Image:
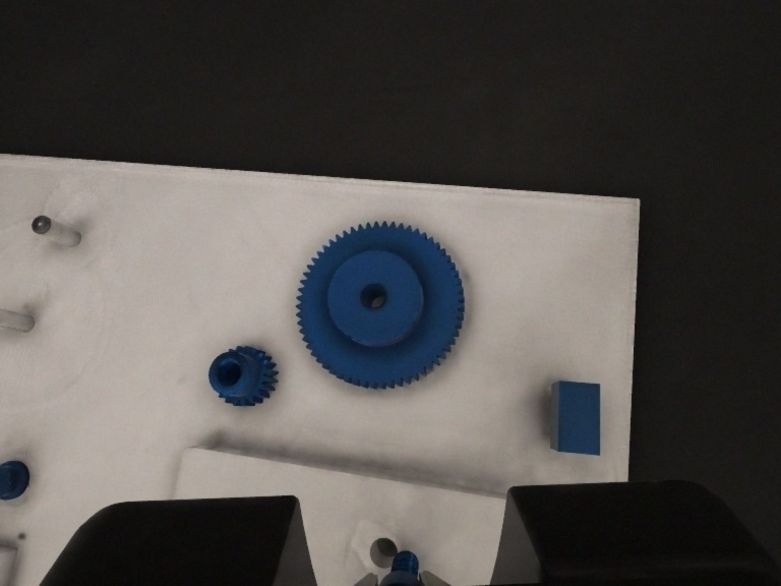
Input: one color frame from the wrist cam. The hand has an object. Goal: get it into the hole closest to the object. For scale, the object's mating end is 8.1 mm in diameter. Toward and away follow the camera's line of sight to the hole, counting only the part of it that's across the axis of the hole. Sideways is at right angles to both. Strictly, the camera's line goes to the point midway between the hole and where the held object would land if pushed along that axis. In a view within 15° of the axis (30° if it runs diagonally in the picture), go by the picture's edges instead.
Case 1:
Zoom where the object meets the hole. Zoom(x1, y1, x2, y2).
zoom(340, 446, 480, 586)
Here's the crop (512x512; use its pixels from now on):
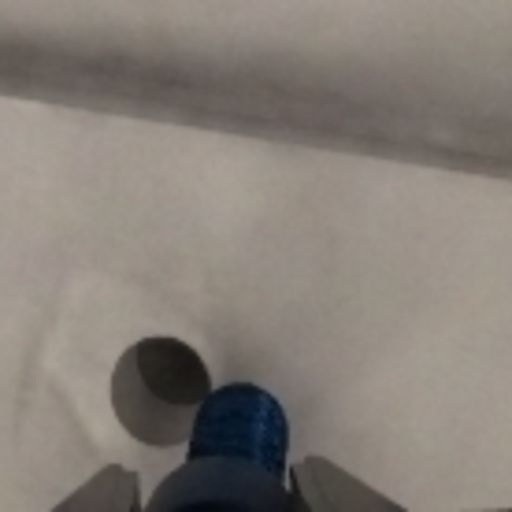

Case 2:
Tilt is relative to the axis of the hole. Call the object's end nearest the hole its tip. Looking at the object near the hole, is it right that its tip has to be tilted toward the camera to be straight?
No

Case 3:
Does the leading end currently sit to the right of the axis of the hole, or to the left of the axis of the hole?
Right

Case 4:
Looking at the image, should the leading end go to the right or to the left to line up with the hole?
Left

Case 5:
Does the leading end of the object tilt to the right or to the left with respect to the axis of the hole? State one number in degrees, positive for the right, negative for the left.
-6

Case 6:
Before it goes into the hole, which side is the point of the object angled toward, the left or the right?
It's angled toward the left.

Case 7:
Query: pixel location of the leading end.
[241, 429]

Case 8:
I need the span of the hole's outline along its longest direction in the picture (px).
110

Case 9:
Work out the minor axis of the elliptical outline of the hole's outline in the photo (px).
99

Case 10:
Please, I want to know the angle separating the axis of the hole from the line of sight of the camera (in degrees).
16

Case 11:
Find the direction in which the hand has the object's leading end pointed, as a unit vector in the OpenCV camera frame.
[0.10, 0.09, 0.99]

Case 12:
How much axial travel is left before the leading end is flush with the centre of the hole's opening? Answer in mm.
3 mm

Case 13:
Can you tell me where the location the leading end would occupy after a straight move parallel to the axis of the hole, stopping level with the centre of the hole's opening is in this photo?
[245, 419]
